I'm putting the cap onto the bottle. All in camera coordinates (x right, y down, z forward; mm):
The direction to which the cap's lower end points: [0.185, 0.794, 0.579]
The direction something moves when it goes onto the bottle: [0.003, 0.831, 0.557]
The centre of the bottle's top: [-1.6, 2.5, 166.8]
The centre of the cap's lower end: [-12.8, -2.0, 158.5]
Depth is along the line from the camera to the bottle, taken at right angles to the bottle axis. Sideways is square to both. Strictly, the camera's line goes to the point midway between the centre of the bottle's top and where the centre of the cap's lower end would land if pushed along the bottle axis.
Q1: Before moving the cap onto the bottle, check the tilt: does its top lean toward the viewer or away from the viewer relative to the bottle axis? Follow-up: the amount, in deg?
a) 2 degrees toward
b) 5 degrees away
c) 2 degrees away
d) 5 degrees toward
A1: a
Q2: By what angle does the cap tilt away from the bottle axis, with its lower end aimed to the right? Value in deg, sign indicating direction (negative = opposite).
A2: +11
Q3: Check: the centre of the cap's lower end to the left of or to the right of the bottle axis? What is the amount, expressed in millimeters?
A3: Left, 11 mm
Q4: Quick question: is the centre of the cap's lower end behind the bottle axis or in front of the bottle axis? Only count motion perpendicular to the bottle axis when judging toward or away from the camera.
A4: In front
